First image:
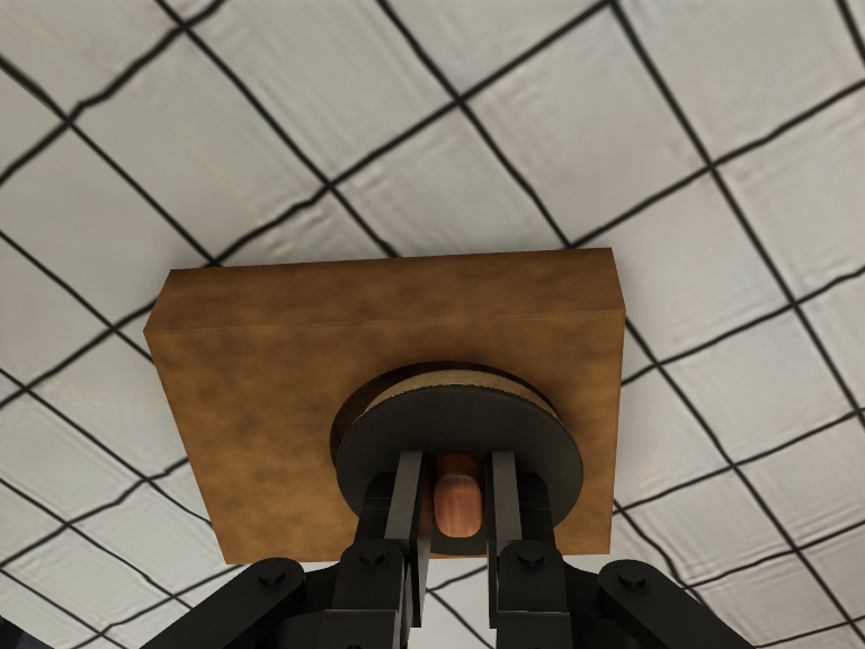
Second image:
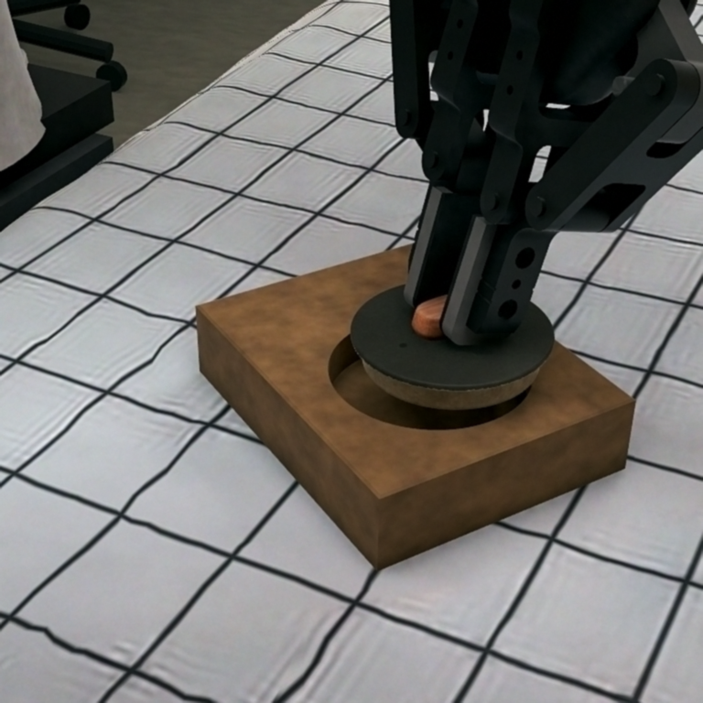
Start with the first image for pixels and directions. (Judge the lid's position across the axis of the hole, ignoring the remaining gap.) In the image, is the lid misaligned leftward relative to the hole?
No
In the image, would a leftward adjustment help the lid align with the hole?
Yes
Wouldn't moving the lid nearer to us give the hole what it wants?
No
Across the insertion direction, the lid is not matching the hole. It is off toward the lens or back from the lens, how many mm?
Toward the lens, 5.1 mm.
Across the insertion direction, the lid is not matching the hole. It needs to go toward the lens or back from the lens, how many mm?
Back from the lens, 5.1 mm.
